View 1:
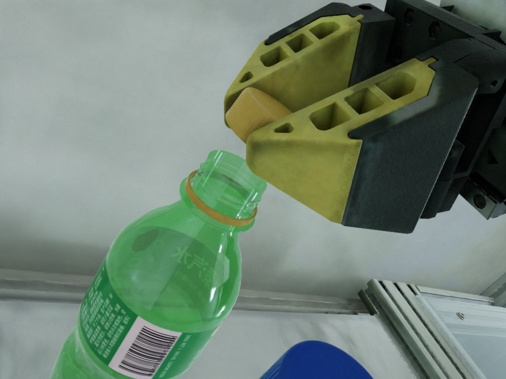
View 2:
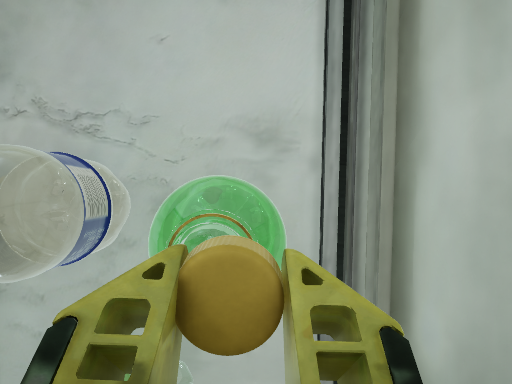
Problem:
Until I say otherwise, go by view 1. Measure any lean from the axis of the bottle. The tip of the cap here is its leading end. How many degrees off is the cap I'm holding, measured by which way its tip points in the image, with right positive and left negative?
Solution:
-6°
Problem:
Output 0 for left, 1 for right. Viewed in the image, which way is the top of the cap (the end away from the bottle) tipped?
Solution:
1
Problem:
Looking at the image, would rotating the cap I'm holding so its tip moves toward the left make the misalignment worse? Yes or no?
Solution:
Yes
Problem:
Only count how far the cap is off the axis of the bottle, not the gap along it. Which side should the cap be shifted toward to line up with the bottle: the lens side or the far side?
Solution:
the lens side
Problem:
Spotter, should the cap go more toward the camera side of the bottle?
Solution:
Yes
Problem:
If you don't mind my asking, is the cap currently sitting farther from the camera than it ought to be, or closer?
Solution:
farther
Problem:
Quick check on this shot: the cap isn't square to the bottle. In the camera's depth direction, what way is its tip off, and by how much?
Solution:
Toward the camera, 2°
